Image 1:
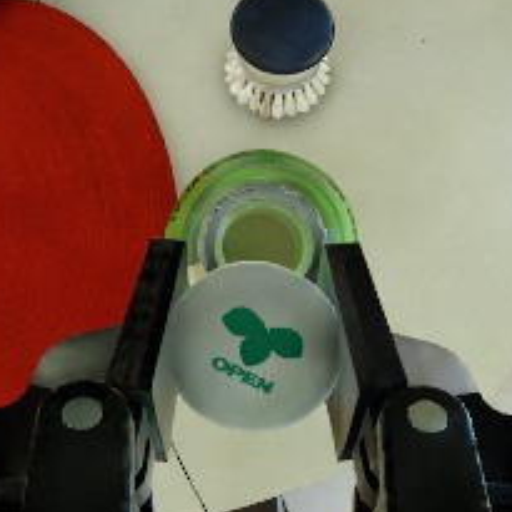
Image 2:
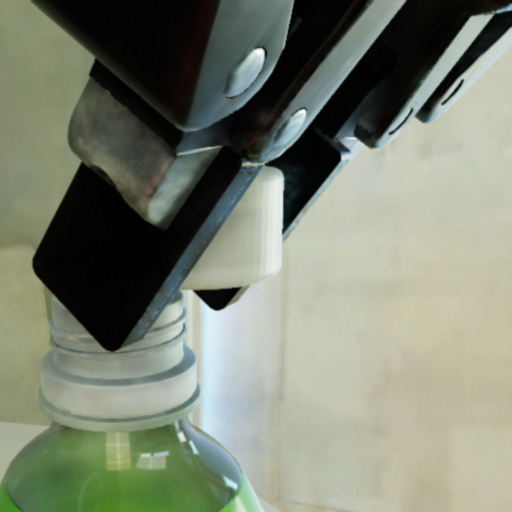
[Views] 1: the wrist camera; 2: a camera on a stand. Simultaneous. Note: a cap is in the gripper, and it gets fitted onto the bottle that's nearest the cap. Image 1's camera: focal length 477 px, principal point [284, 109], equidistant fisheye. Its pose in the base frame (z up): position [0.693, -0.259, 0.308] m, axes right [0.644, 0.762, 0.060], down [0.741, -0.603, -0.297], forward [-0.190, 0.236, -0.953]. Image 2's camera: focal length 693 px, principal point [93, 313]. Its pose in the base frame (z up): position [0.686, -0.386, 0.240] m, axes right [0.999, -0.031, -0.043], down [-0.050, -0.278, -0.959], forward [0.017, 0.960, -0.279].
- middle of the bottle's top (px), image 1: [264, 246]
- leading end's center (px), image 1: [252, 334]
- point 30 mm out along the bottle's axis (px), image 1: [268, 244]
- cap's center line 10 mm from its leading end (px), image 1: [253, 344]
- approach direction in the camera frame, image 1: [-0.06, 0.30, 0.95]
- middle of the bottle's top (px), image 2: [117, 294]
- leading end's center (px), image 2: [190, 271]
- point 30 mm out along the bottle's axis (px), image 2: [111, 133]
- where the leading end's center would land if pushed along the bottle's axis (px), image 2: [190, 310]
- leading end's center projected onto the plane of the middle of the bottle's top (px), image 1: [252, 329]
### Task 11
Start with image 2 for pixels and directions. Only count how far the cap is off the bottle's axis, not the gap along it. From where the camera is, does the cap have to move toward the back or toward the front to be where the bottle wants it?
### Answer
back
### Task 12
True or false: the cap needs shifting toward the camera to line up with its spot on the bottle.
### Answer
False
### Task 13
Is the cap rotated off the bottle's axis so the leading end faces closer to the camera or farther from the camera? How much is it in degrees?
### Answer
1 degree closer
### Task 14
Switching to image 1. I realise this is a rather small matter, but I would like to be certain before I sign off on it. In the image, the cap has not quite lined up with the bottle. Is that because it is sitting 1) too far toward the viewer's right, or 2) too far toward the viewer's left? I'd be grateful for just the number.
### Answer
2
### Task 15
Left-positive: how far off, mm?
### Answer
2 mm
